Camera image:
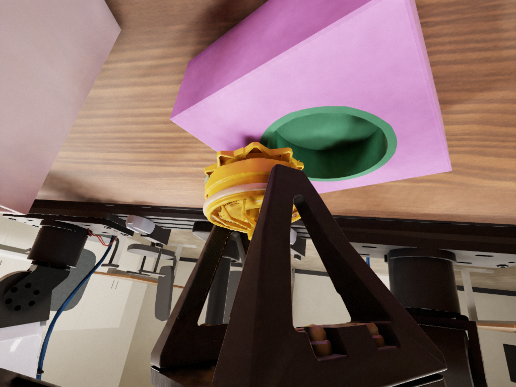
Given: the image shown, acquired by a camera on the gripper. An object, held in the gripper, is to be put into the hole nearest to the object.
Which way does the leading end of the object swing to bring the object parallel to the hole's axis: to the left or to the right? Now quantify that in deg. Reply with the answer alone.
right, 11°
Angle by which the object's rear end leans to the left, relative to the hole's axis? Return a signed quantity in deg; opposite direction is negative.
-11
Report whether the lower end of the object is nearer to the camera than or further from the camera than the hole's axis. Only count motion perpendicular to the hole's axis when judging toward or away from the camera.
further
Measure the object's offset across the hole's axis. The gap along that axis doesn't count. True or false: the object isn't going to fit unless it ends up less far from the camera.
True
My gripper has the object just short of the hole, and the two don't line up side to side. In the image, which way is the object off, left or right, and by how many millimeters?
Left, 33.6 mm
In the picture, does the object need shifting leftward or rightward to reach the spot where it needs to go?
It needs shifting rightward.
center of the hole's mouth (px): (324, 152)
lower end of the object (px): (254, 170)
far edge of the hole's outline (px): (315, 178)
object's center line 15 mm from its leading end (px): (256, 196)
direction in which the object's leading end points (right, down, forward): [-0.07, -0.91, 0.41]
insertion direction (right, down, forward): [0.13, -0.91, 0.40]
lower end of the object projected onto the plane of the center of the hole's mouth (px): (256, 157)
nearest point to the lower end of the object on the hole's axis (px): (323, 166)
